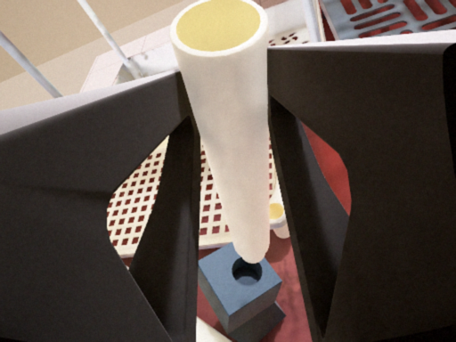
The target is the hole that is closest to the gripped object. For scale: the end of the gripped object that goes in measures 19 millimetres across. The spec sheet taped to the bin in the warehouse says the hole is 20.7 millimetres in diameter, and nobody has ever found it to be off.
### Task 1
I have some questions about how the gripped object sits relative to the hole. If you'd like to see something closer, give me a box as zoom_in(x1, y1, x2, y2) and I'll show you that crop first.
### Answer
zoom_in(140, 132, 350, 342)
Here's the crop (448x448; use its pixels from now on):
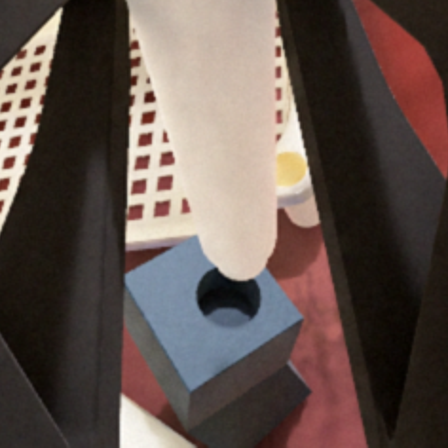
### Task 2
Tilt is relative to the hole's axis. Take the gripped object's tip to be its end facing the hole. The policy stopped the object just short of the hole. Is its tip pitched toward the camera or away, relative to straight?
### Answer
Its tip is pitched away from the camera.
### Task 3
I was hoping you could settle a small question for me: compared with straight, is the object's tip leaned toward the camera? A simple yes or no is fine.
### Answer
No
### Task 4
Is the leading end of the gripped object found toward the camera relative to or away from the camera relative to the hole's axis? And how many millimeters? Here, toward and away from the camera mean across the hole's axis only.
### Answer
Toward, 6.7 mm
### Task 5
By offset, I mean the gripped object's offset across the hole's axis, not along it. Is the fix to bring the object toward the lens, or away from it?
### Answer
Away from the lens, 6.7 mm.
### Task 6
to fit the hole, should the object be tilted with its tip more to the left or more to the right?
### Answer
left
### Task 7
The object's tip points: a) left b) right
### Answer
b
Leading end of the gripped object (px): [240, 252]
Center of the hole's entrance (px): [228, 295]
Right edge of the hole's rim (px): [261, 302]
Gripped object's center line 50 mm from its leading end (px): [228, 176]
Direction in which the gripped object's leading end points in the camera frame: [0.11, 0.52, 0.84]
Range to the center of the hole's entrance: 23.2 cm
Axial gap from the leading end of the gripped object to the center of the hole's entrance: 42.3 mm
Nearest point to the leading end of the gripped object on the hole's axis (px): [239, 230]
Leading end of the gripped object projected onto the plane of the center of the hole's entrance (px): [229, 316]
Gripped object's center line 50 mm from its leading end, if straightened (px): [259, 142]
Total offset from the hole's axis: 6.8 mm
